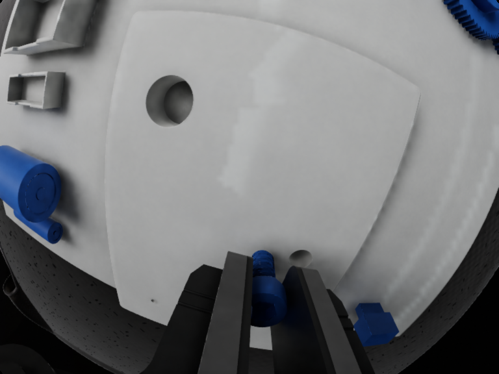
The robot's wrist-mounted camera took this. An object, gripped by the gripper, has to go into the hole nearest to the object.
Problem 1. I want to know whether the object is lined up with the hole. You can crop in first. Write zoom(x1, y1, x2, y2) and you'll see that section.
zoom(160, 170, 350, 360)
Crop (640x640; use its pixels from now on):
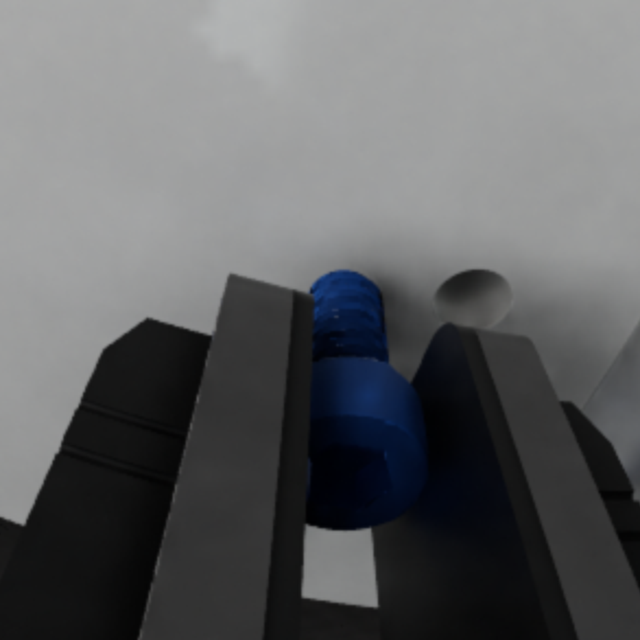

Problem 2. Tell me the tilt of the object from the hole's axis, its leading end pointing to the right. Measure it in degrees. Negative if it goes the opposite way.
-2

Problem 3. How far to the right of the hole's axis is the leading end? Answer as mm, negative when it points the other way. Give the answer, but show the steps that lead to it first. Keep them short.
Leading end at (345,301), hole at (473,302)
Gap along the axis ≈ 2.1 mm
Pushed straight in, it lands at (345,289)
Its miss has a component of 126.3 px to the left
Scale that way ≈ 8.89 px/mm
Offset = 126.3 / 8.89 = 14.2 mm
So: -14.2

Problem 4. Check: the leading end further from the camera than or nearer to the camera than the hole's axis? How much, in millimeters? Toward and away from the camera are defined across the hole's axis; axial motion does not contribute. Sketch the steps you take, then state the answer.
Leading end at (345,301), hole at (473,302)
Gap along the axis ≈ 2.1 mm
Pushed straight in, it lands at (345,289)
Its miss has a component of 26.8 px nearer to the camera
Scale that way ≈ 6.82 px/mm
Offset = 26.8 / 6.82 = 3.9 mm
So: Nearer, 3.9 mm

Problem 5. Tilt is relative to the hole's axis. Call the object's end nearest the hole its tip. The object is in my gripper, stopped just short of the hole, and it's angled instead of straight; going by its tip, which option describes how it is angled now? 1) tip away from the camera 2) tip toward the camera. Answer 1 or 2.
1

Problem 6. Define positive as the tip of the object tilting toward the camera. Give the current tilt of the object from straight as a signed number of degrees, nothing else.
-9

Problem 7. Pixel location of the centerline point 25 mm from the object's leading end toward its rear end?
(345,451)

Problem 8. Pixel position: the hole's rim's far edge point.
(474,331)

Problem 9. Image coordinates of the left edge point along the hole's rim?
(434,307)

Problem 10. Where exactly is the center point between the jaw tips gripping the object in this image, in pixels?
(345,446)

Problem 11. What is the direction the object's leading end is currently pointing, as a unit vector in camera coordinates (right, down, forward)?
[0.05, -0.17, 0.98]

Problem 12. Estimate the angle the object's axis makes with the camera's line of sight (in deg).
29°
